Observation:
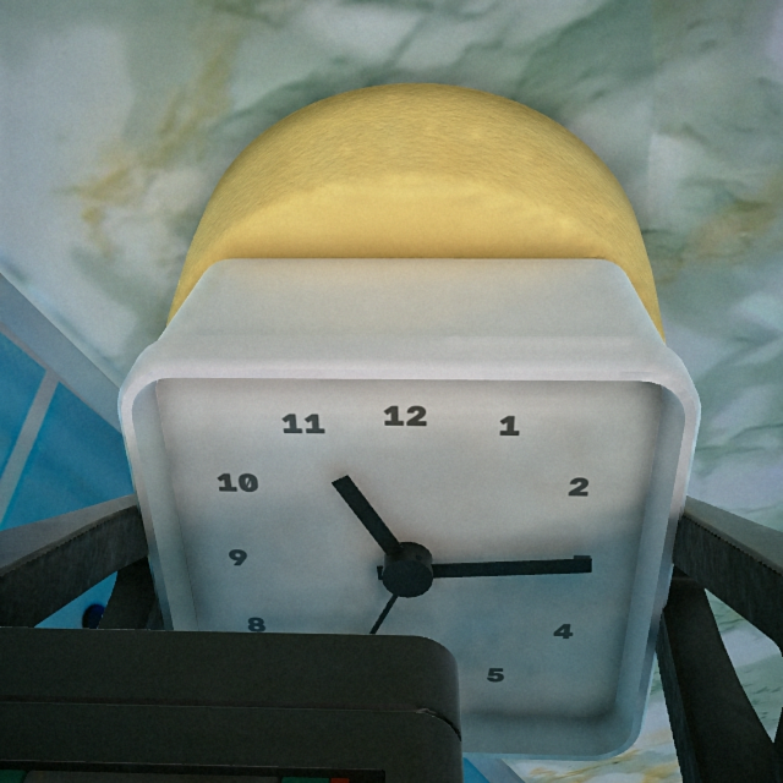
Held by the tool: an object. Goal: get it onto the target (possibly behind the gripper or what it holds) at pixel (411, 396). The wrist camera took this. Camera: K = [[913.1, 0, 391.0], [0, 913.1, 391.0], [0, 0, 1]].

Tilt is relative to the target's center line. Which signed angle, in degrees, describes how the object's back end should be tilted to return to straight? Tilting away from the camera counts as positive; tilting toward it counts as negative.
+14°
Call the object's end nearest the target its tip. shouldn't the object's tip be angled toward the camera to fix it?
yes
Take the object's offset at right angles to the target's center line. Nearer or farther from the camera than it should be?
farther
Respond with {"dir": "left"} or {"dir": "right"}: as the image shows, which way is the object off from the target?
{"dir": "right"}
